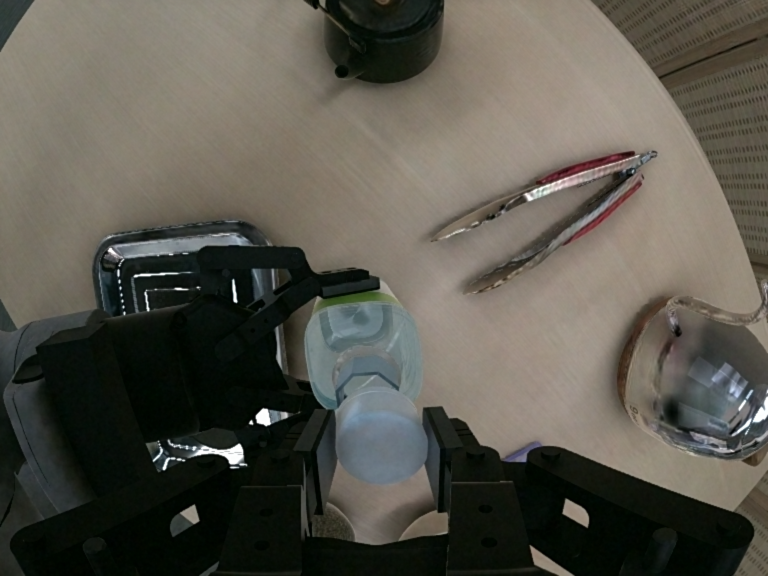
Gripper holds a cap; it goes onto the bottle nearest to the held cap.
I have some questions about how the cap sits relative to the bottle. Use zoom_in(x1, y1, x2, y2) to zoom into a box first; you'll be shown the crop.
zoom_in(280, 340, 430, 490)
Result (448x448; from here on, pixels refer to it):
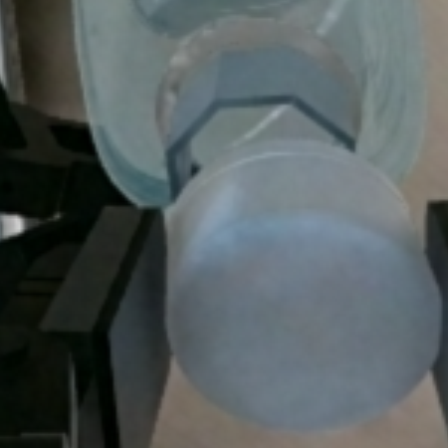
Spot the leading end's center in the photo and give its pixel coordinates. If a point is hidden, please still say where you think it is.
(291, 248)
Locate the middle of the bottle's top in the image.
(262, 181)
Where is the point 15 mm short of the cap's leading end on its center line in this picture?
(290, 313)
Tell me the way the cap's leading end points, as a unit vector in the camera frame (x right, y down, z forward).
[-0.01, -0.16, 0.99]
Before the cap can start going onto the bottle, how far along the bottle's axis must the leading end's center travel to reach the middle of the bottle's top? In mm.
11.0 mm
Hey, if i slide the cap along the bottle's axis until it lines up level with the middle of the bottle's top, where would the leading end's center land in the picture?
(290, 205)
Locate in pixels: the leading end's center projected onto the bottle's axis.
(260, 223)
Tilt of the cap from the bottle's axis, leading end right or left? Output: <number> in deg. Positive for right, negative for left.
0.7
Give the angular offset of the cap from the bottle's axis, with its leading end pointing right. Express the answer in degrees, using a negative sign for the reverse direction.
0.7
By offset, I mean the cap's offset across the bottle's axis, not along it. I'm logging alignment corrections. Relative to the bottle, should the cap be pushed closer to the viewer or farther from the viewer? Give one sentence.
It should be pushed closer to the viewer.
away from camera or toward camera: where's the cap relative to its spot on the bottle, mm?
away from camera, 3.8 mm
